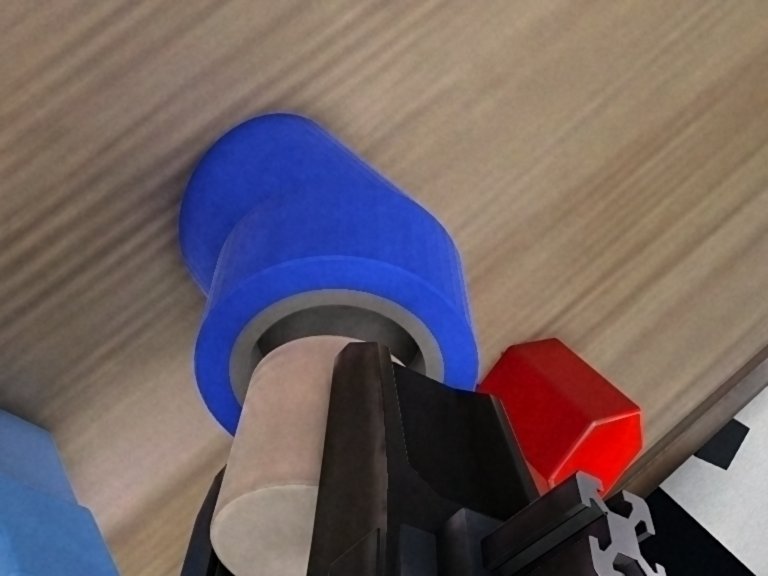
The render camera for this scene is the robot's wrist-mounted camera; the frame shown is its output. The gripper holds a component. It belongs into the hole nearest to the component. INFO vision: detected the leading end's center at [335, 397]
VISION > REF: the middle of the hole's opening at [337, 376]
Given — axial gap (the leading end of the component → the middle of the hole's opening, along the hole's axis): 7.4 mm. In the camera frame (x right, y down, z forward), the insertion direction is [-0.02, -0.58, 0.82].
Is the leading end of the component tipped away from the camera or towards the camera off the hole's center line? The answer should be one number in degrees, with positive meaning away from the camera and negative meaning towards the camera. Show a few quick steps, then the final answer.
If it were straight, the component would be seen about 43° from end-on
It's seen about 47° from end-on
Its tail end leans 47 - 43 = 4° away from the camera, so its leading end points towards the camera
Answer: -4
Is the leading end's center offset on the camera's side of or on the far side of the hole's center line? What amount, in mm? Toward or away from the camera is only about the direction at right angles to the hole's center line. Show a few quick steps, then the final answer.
Leading end at [335, 397], hole at [337, 376]
Gap along the axis ≈ 7.4 mm
Pushed straight in, it lands at [337, 368]
Its miss has a component of 8.2 px towards the camera
Scale that way ≈ 4.34 px/mm
Offset = 8.2 / 4.34 = 1.9 mm
Answer: Camera's side, 1.9 mm
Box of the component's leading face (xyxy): [250, 332, 422, 453]
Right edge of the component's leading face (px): [422, 405]
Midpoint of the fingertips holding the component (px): [338, 434]
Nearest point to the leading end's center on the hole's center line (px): [335, 405]
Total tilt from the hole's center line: 6 degrees
